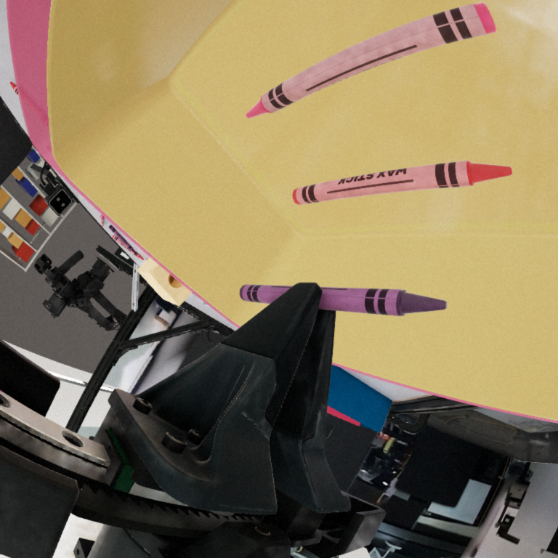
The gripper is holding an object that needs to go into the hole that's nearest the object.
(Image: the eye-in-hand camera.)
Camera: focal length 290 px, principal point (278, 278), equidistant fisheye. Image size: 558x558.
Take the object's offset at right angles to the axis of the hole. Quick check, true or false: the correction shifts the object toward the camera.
True
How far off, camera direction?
2.0 mm too far from the camera.
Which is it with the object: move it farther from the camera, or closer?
Move it closer to the camera, 2.0 mm.
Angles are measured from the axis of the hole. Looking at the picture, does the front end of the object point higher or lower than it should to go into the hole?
lower
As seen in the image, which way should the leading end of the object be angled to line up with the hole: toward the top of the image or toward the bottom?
top
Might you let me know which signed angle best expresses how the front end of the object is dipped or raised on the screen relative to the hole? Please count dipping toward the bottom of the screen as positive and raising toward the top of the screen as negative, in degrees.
+5°
